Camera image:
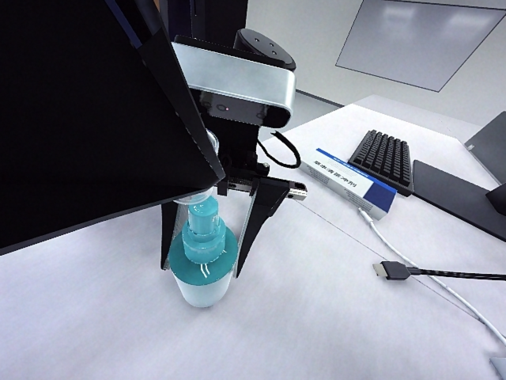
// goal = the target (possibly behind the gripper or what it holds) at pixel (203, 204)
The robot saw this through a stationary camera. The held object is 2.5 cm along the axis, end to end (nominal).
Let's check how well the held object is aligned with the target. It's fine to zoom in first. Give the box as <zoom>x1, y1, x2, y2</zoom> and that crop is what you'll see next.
<zoom>130, 160, 230, 260</zoom>
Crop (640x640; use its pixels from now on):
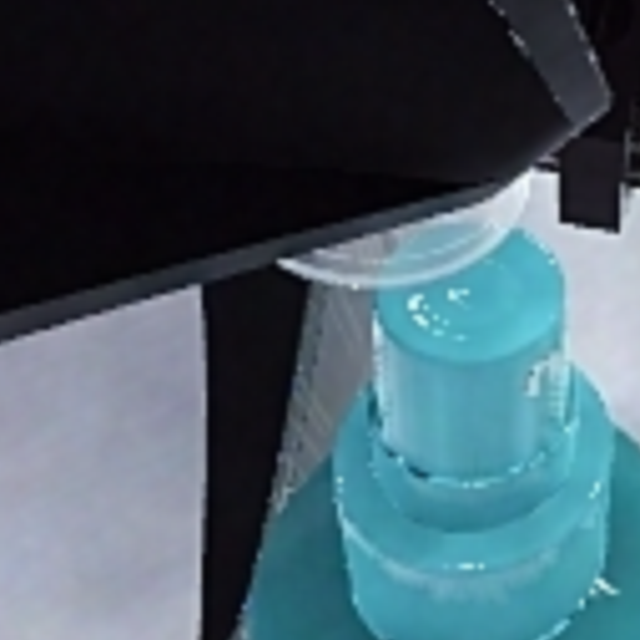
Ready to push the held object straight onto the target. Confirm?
Not yet. Swing the held object's tail end 6 degrees left and 7 degrees farther from the camera, pivoting on its lower end. Shift the held object 5.5 mm right and 2.9 mm closer to the camera. Then slide it straight on.
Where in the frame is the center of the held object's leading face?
[380, 166]
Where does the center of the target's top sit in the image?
[471, 284]
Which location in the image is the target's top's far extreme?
[463, 217]
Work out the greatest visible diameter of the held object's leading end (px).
314 px
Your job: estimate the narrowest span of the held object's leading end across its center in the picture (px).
224 px
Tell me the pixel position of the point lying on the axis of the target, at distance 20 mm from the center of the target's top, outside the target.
[460, 81]
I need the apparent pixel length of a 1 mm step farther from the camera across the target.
9.8
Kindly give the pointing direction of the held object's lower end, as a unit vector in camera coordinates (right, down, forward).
[-0.31, 0.62, 0.72]
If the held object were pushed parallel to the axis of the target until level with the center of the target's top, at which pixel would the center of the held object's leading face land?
[393, 264]
